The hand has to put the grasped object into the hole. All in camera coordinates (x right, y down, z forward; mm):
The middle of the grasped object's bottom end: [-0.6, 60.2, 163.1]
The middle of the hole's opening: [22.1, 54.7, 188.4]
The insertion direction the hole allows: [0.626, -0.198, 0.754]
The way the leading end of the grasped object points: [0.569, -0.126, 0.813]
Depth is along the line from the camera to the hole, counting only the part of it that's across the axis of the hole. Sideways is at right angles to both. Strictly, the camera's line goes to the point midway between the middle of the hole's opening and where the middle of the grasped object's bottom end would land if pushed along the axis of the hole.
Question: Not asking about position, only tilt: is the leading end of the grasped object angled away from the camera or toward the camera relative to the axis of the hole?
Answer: away
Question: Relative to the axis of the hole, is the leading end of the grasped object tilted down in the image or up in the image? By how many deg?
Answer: 0°
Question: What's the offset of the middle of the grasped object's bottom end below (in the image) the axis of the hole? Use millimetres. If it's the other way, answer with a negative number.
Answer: -2
